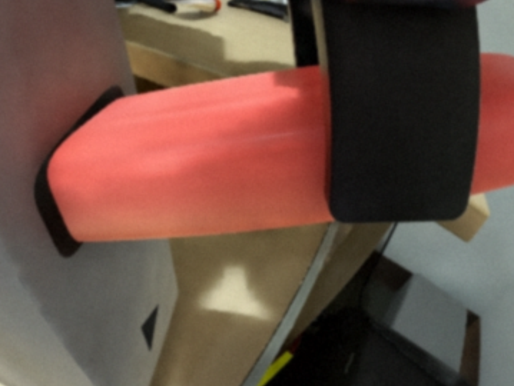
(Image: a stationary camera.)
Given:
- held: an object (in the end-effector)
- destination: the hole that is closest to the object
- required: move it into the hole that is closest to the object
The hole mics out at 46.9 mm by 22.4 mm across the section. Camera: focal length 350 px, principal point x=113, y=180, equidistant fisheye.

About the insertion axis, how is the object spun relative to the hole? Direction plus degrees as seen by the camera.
CW 8°

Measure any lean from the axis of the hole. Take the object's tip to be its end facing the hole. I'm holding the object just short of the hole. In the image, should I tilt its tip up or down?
Up

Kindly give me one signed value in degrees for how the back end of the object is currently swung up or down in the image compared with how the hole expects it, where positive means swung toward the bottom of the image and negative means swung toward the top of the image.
-7°

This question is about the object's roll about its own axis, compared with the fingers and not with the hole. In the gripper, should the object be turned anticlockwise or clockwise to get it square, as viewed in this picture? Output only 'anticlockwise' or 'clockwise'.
clockwise

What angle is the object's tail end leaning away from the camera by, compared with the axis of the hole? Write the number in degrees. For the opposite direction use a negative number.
-1

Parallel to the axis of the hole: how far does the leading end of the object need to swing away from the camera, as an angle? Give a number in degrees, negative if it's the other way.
-1
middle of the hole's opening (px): x=96, y=159
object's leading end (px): x=104, y=157
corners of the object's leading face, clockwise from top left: x=37, y=160, x=123, y=91, x=143, y=156, x=77, y=255
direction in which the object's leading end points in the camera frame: [-0.89, 0.11, 0.44]
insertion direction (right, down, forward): [-0.91, -0.01, 0.42]
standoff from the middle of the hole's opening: 2.0 mm
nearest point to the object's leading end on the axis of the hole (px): x=104, y=158
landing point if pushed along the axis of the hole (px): x=96, y=158
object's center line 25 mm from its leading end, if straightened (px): x=218, y=156
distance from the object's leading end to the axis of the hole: 0.2 mm
